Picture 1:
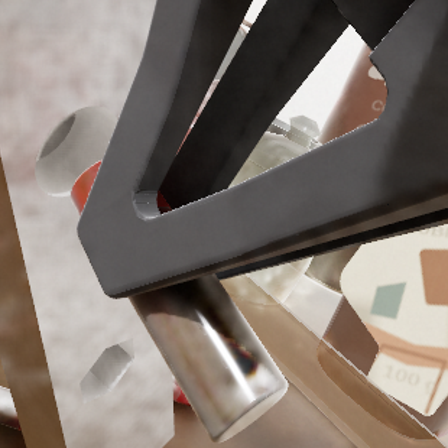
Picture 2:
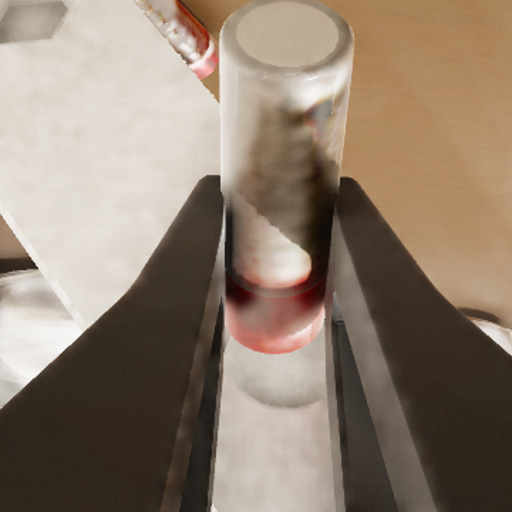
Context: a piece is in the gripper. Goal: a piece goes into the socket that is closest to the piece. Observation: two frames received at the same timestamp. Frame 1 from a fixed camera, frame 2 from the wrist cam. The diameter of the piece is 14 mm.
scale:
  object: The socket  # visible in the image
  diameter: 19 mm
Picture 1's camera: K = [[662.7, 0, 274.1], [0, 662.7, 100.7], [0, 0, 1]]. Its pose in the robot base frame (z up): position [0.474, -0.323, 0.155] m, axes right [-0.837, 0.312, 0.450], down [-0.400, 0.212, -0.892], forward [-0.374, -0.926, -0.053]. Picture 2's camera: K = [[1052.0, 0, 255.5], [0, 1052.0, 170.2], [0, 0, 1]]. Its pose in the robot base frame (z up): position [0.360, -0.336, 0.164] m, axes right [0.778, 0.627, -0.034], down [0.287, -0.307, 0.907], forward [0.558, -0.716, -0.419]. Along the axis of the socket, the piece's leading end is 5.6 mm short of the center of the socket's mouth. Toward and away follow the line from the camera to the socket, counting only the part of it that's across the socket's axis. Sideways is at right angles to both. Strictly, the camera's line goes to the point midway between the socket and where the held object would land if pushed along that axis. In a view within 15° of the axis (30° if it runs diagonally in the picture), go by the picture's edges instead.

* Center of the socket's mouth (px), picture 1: (79, 151)
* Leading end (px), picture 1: (102, 174)
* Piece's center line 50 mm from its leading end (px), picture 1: (252, 414)
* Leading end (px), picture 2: (272, 318)
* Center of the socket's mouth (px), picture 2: (285, 341)
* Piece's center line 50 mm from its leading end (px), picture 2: (287, 34)
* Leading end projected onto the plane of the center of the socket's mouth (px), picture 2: (272, 329)
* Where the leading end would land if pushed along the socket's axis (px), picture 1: (82, 160)

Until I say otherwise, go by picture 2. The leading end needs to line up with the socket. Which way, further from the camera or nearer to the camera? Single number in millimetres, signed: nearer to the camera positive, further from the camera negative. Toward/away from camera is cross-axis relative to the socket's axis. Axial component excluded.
2

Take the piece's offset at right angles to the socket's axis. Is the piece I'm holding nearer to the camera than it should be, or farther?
It's farther than it should be.

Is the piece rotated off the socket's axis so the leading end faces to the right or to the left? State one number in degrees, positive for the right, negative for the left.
-0.9

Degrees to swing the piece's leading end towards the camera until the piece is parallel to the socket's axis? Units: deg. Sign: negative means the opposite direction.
-19.0

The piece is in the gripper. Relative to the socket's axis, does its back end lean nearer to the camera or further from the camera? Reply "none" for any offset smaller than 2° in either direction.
Further
